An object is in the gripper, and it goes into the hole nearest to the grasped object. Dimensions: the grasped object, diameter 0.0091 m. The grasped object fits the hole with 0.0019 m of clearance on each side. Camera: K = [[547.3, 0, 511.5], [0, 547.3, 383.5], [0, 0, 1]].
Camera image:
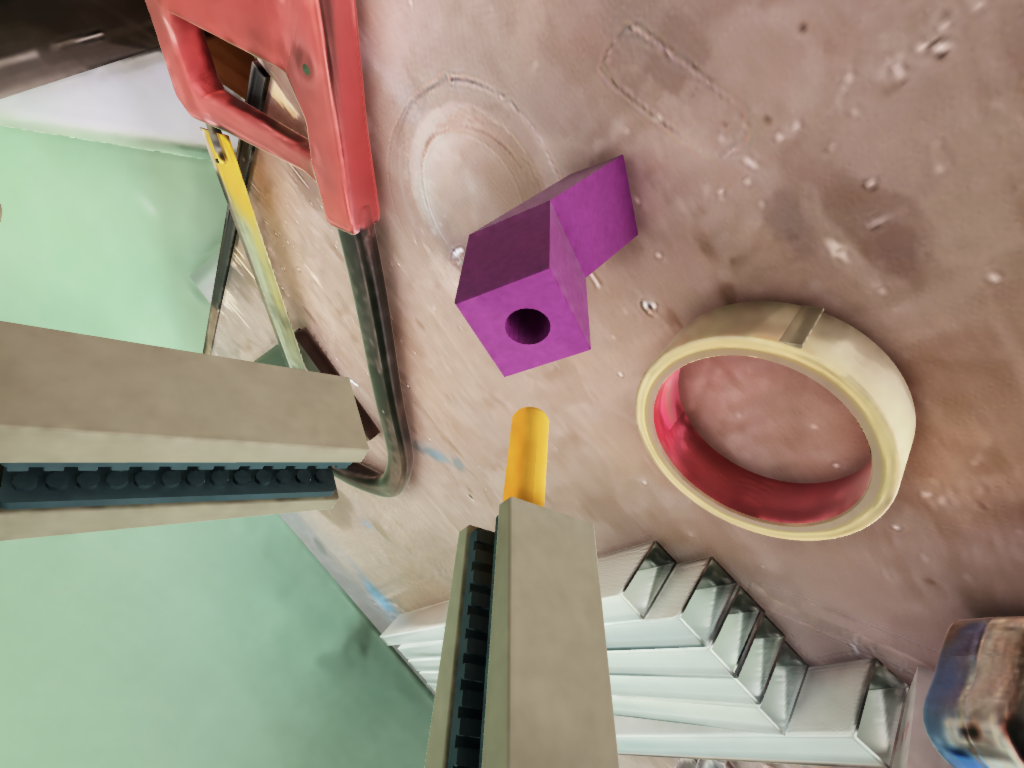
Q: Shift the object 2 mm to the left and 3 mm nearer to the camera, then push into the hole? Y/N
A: No. Tilt the object's back end 5 degrees nearer to the camera, pivoting on its leading end. Then make that move, and guide it straight in.
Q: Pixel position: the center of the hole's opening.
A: (527, 326)
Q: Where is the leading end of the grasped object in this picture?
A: (531, 412)
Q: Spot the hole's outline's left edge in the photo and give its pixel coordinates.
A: (504, 325)
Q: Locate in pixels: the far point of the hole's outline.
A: (526, 344)
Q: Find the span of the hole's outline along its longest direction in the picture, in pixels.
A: 46 px
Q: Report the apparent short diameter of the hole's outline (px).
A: 36 px
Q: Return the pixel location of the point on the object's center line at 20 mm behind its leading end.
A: (525, 483)
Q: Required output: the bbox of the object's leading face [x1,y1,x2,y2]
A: [515, 402, 547, 421]
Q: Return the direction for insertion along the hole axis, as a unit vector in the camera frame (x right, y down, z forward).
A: [0.05, -0.70, 0.71]
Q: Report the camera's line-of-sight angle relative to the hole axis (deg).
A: 38 degrees
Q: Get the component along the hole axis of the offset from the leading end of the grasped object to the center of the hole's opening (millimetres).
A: 30 mm
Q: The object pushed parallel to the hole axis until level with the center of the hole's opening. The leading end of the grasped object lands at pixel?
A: (534, 335)
